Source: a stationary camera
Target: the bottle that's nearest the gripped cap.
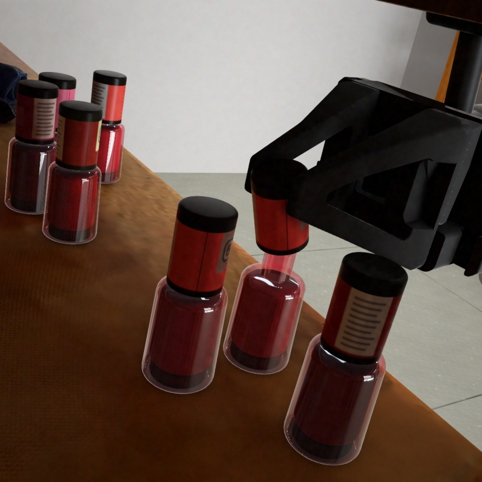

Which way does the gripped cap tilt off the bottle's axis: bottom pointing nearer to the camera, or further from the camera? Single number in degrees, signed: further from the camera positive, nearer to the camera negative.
16

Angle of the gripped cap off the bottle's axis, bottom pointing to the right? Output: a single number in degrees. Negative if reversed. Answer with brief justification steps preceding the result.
Bottom at (282, 239)
30 mm back along its center line: (279, 175)
If it were straight, that would be at (299, 169)
The difference has a component of 17.5 px to the left
At about 2.61 px/mm, that's 17.5 / 2.61 = 6.7 mm
Its top leans asin(6.7 / 30) = 13° that way, so its bottom points to the right
Final answer: 13

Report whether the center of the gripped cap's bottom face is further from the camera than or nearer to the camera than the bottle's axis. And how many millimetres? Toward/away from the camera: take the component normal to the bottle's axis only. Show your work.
Bottom at (282, 239), bottle at (281, 249)
Gap along the axis ≈ 4.5 mm
Pushed straight on, it lands at (279, 248)
Its miss has a component of 0.1 px further from the camera
Scale that way ≈ 0.96 px/mm
Offset = 0.1 / 0.96 = 0.1 mm
Final answer: 0.1 mm further

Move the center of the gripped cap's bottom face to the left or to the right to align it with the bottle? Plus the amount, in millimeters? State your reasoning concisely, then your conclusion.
Bottom at (282, 239), bottle at (281, 249)
Gap along the axis ≈ 4.5 mm
Pushed straight on, it lands at (279, 248)
Its miss has a component of 1.5 px to the left
Scale that way ≈ 2.44 px/mm
Offset = 1.5 / 2.44 = 0.6 mm
Final answer: 0.6 mm right

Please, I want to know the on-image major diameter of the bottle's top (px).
32

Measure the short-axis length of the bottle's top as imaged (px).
12

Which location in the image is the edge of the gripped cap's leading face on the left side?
(256, 237)

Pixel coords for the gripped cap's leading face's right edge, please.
(308, 240)

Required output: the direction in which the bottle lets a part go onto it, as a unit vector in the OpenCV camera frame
[-0.19, 0.90, 0.39]

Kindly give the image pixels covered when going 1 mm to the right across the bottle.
2.4

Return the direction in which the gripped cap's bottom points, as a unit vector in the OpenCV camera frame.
[0.08, 0.79, 0.60]

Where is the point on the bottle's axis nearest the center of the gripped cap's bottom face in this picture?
(283, 239)
